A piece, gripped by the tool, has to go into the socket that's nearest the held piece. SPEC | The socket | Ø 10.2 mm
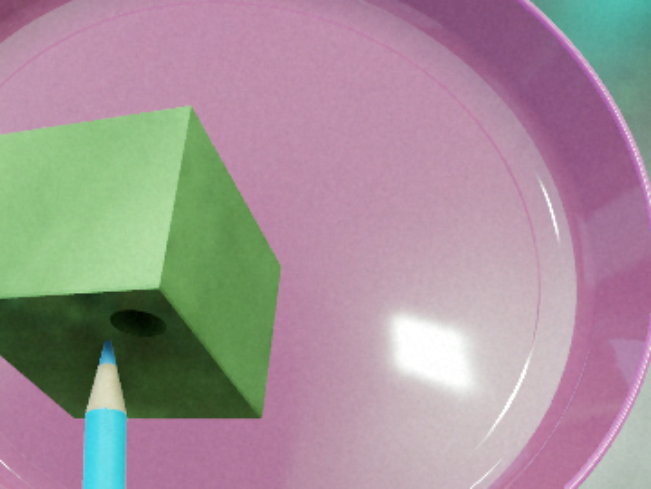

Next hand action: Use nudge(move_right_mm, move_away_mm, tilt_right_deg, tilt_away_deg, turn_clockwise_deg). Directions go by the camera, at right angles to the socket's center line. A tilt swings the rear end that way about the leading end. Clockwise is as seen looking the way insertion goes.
nudge(4.7, -4.6, -9, 1, 0)
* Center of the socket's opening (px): (138, 323)
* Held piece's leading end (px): (108, 340)
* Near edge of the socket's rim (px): (140, 311)
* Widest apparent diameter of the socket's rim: 58 px
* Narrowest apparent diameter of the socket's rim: 25 px
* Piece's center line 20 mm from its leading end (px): (105, 446)
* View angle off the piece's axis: 65°
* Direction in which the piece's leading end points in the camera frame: [0.03, -0.92, 0.40]
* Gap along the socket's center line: 2 mm
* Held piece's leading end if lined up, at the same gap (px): (136, 334)
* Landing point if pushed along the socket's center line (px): (110, 329)
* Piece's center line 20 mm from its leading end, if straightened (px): (87, 444)
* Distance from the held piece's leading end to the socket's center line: 7 mm
